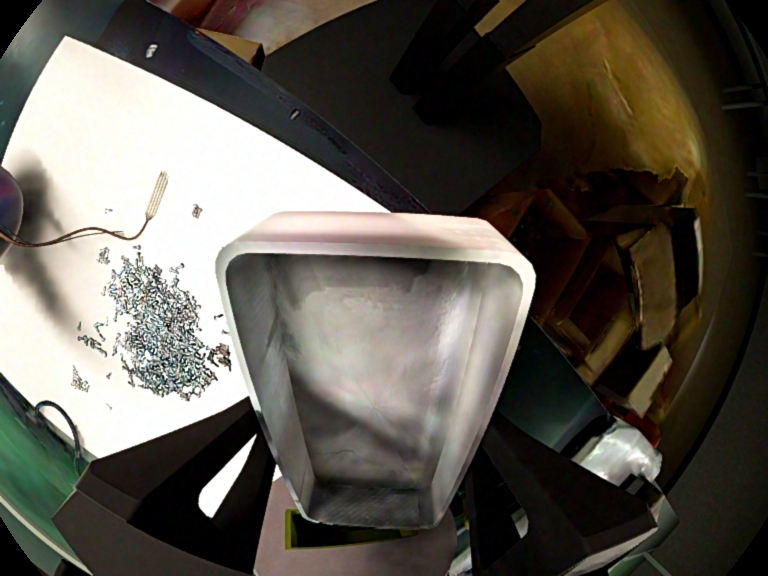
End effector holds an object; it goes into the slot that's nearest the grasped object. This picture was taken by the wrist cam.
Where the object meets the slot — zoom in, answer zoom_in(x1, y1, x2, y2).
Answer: zoom_in(160, 110, 620, 570)
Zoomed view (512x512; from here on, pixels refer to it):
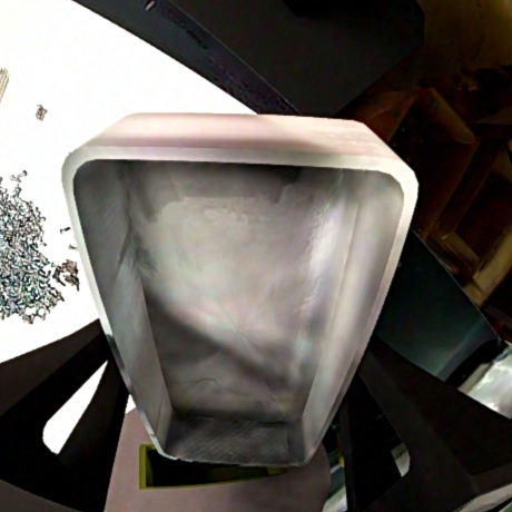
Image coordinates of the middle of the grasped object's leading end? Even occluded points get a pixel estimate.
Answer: (235, 441)
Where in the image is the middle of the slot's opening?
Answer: (210, 462)
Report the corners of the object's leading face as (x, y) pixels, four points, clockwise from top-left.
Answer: (176, 412), (298, 419), (300, 466), (167, 458)
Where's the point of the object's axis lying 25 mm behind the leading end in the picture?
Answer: (235, 419)
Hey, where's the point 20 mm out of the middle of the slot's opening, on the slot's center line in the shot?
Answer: (208, 440)
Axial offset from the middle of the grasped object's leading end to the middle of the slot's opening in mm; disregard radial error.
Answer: 23.2 mm
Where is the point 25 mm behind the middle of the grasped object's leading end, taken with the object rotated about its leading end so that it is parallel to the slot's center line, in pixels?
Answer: (235, 406)
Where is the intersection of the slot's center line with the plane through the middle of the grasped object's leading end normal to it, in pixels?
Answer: (208, 436)
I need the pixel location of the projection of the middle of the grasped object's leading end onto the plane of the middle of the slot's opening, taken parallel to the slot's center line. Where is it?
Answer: (235, 466)
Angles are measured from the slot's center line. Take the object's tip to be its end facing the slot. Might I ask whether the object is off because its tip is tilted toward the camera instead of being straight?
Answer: No
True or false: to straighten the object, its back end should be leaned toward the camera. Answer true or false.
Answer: false
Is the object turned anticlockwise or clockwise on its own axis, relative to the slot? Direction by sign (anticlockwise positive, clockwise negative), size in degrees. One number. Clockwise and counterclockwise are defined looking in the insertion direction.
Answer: -14
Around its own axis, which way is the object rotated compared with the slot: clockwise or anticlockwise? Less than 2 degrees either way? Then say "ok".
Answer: Clockwise
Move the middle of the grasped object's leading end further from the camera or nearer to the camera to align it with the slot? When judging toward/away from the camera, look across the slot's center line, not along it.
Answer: Further
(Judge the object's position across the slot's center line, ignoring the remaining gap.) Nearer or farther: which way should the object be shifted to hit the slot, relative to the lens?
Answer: Farther
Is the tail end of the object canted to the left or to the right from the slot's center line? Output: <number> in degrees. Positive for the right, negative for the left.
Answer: -1
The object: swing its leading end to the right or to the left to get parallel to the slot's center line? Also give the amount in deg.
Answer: 1 degree left
